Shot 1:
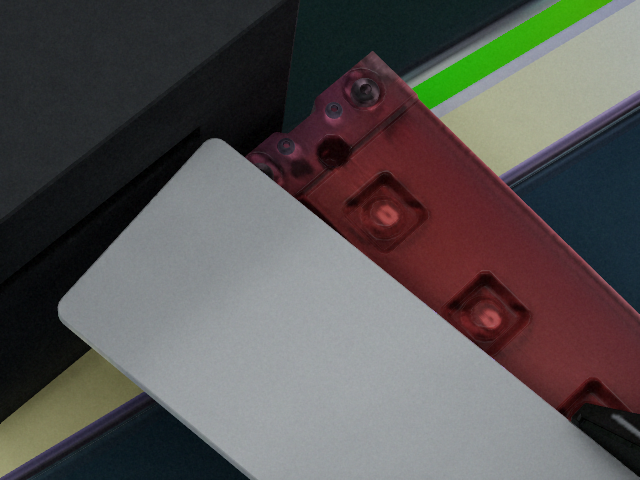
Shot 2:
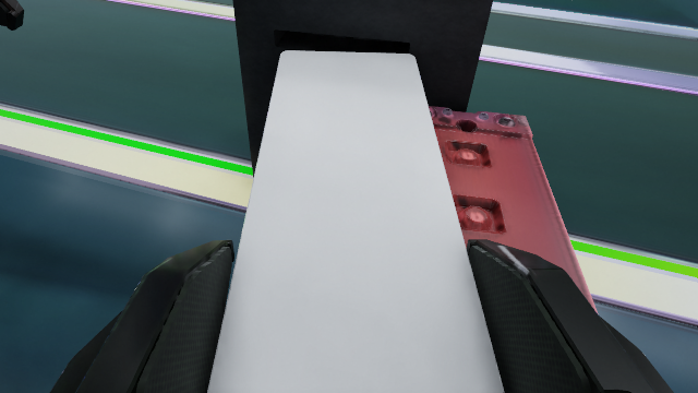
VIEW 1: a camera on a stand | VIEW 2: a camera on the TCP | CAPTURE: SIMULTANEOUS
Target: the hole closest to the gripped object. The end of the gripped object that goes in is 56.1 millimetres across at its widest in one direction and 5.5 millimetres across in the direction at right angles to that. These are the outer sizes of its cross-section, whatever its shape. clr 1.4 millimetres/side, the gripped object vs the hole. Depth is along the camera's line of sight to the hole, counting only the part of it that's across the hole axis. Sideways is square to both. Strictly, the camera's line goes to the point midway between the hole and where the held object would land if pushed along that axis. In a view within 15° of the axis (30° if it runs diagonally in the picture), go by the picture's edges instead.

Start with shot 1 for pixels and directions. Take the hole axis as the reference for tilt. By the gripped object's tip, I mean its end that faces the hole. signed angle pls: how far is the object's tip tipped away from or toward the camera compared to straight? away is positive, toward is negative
-6°
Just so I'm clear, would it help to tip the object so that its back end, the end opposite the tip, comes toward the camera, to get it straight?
Yes
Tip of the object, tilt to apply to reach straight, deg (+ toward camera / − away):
-6°
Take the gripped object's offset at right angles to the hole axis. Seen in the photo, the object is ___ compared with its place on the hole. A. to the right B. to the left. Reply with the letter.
A
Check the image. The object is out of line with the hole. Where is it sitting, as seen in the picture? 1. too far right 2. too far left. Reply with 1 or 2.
1
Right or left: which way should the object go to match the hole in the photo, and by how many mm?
Left, 3.5 mm
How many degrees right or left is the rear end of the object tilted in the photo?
8° right.
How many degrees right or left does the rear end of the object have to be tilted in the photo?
8° left.
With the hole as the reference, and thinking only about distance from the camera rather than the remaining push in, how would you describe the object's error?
Further from the camera than the target
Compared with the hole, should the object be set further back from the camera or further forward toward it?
Further forward
